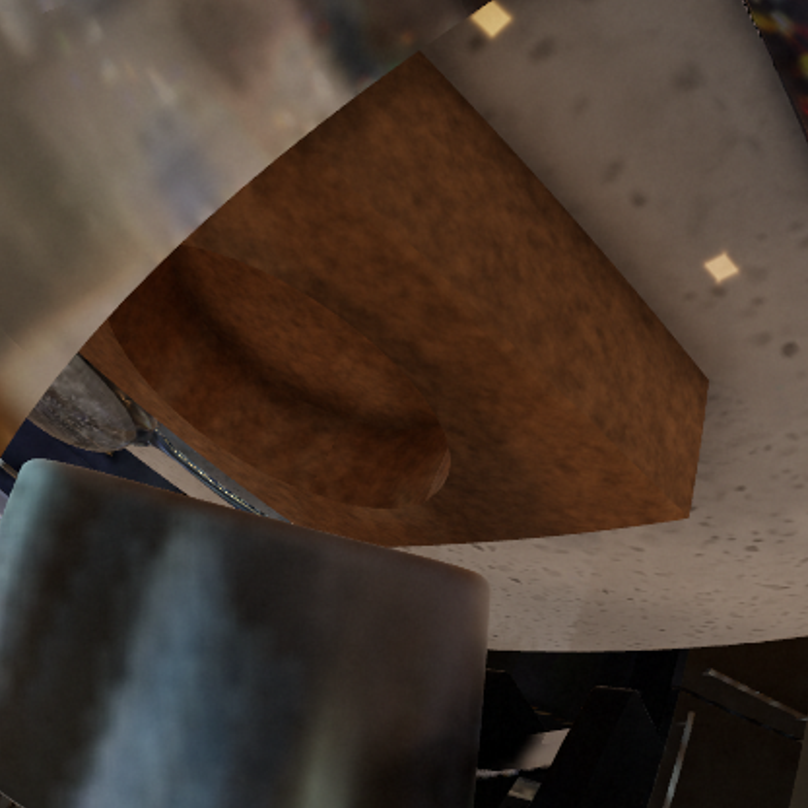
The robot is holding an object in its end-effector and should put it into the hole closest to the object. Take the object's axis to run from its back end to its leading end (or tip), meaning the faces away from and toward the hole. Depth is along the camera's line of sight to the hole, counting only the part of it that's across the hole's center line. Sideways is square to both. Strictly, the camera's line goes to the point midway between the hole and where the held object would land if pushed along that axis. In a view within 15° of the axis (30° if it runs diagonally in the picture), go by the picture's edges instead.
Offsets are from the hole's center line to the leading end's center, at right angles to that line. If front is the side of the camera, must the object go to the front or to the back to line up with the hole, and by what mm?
To the back, 15 mm.
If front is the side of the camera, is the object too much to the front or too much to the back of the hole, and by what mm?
Too much to the front, 15 mm.
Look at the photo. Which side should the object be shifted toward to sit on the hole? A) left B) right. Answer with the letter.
A
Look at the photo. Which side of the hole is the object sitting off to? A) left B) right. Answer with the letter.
B
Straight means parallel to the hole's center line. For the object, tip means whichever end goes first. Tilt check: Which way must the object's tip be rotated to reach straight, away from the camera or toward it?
The tip must be rotated 9° away from the camera.
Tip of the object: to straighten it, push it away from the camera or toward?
Away
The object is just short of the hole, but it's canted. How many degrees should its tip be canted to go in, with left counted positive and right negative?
-16°
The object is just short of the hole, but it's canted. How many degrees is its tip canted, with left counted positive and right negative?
+16°
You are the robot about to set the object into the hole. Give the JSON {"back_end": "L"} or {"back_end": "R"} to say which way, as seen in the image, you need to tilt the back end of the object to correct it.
{"back_end": "L"}
